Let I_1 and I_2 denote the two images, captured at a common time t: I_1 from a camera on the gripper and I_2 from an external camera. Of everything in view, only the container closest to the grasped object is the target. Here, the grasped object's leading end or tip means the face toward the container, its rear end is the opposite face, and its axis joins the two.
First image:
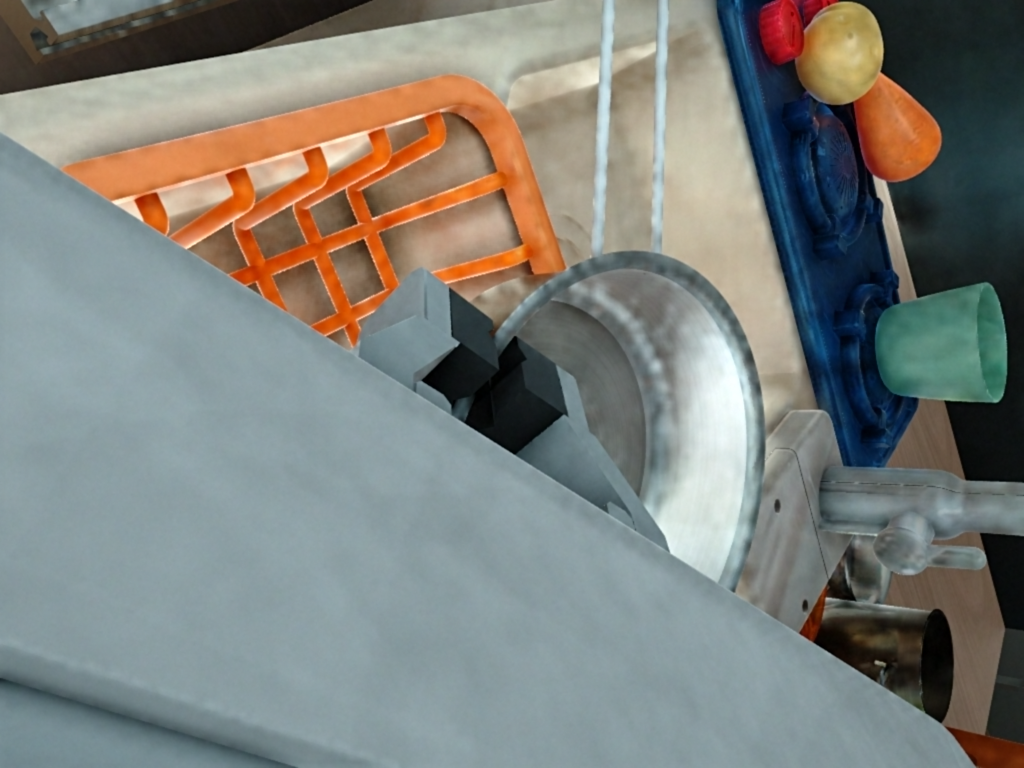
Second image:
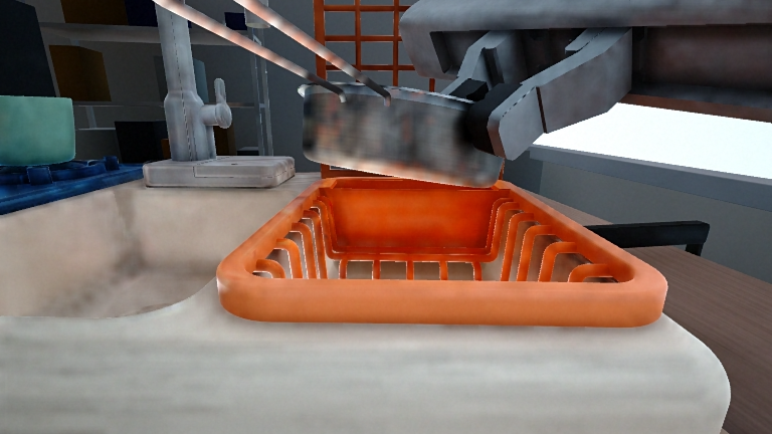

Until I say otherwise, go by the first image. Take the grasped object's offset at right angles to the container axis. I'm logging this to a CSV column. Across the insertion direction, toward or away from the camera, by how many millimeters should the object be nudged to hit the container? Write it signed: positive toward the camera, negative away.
13
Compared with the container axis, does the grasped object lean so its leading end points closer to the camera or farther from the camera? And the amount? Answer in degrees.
3° farther
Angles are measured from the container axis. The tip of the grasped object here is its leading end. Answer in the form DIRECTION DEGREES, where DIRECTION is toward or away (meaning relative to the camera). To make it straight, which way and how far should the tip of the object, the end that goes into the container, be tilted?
toward 3
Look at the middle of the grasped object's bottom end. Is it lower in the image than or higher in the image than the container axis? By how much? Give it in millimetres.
2 mm lower
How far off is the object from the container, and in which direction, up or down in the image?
2 mm down
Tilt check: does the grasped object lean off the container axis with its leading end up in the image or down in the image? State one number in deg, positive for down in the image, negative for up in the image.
-11
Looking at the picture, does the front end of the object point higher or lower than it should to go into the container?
higher
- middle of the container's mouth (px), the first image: (450, 461)
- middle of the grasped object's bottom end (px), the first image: (533, 472)
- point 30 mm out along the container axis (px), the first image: (548, 463)
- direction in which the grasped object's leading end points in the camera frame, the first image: [-0.65, -0.12, 0.75]
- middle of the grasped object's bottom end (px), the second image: (397, 173)
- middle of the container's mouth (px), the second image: (418, 207)
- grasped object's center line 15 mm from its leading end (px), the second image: (403, 141)
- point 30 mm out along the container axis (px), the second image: (421, 140)
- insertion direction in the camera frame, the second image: [-0.01, 0.96, 0.28]
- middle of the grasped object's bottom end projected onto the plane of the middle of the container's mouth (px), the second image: (397, 202)
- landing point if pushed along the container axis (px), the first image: (490, 471)
